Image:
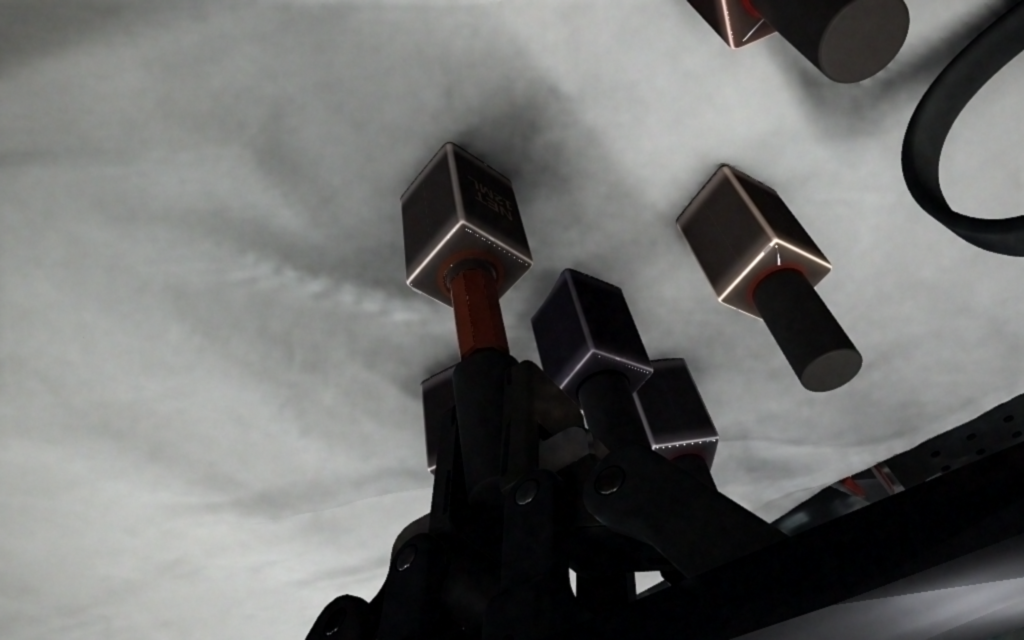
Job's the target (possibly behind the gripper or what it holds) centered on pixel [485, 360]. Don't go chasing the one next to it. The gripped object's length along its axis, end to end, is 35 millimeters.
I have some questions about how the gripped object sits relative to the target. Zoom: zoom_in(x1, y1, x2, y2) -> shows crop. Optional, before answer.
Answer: zoom_in(390, 320, 560, 490)
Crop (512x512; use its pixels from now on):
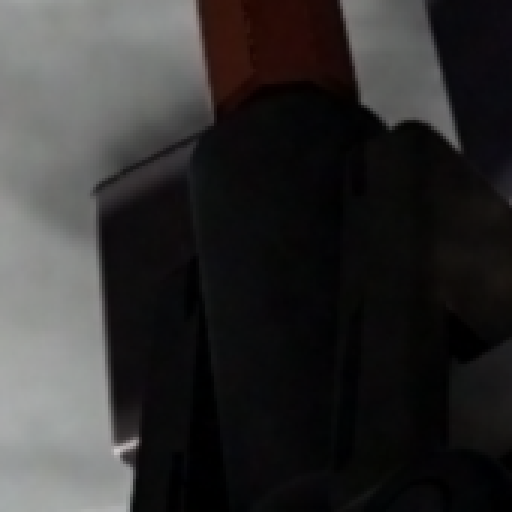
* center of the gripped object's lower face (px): x=291, y=160
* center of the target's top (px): x=286, y=122
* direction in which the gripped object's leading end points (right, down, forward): [-0.15, -0.70, 0.70]
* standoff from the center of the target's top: 1 mm
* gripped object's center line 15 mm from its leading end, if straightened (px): x=315, y=302
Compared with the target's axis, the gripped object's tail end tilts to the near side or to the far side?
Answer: far side
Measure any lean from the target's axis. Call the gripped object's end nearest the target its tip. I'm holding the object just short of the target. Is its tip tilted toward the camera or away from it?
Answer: Toward the camera.
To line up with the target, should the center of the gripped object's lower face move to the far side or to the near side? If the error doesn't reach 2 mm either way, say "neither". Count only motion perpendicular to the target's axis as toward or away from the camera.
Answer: near side
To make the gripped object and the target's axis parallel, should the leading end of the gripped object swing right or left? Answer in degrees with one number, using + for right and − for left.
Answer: 0
